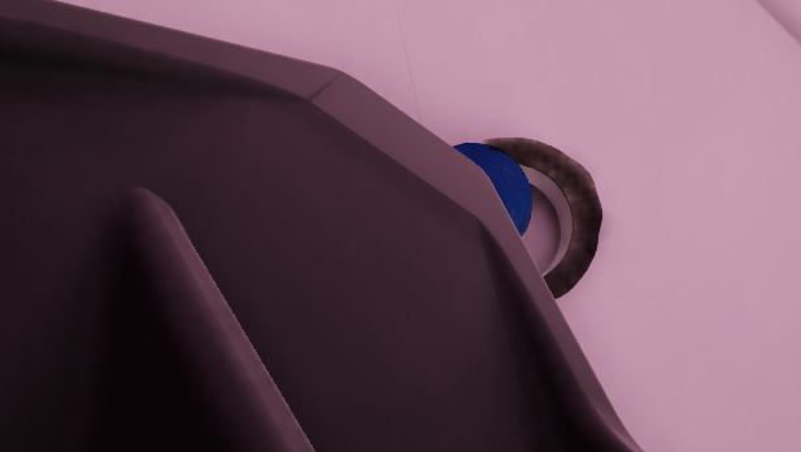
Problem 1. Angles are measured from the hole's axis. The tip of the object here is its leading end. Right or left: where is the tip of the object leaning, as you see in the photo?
right

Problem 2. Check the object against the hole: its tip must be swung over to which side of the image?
Left

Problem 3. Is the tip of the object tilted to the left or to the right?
The tip is tilted to the right.

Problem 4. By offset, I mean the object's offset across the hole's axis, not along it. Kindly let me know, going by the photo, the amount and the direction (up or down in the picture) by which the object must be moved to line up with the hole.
Down, 1 mm

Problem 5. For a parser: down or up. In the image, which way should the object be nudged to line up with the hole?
down

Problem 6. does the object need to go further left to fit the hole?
no

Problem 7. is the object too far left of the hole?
yes

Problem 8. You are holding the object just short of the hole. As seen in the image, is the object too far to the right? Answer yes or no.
No
